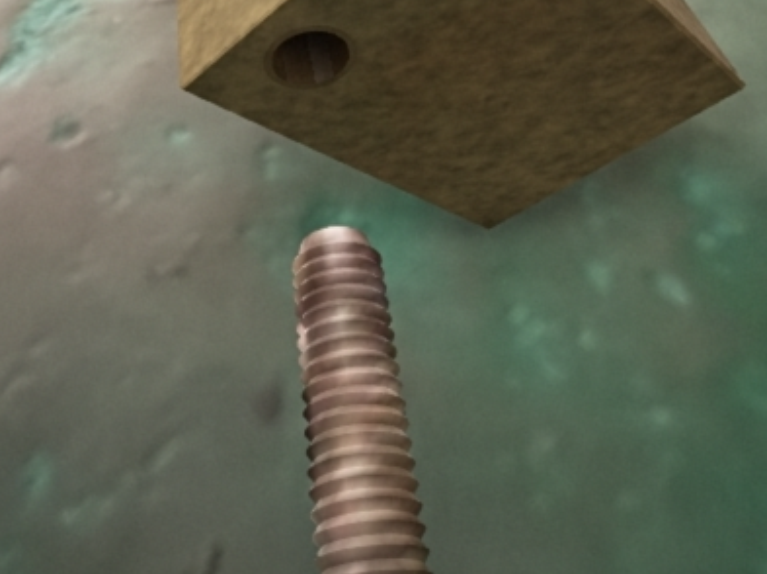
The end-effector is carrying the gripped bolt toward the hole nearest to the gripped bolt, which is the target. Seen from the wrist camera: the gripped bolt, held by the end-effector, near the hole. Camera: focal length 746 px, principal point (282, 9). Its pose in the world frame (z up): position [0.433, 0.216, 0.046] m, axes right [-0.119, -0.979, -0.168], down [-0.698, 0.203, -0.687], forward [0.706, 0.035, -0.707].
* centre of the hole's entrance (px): (310, 58)
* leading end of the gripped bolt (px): (334, 244)
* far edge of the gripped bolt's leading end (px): (338, 261)
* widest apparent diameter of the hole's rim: 80 px
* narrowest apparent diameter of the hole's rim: 52 px
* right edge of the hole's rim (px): (350, 51)
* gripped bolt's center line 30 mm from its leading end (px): (366, 510)
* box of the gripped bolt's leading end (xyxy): [297, 224, 371, 262]
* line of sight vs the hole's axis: 49°
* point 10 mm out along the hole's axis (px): (320, 109)
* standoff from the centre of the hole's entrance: 29.5 mm
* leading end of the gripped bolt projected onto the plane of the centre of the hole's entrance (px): (303, 75)
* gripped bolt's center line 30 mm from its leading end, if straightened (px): (383, 508)
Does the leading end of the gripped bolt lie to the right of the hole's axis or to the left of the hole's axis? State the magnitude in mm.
left, 1.6 mm
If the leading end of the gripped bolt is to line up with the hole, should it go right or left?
right
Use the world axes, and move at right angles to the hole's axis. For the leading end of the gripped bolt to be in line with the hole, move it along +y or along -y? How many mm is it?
-y, 1.7 mm
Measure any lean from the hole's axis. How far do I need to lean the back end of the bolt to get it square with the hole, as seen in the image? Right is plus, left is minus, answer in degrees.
3°
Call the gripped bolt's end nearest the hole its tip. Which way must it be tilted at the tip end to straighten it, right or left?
left
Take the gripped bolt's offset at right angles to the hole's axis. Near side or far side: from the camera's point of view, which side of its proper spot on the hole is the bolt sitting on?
Far side
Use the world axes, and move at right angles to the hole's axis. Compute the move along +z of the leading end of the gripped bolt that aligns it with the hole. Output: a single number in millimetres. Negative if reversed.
3.6
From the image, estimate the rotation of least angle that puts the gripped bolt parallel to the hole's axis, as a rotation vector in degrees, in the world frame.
[0, -1, 3]
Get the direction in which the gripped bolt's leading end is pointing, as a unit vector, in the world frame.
[1.00, -0.06, -0.01]
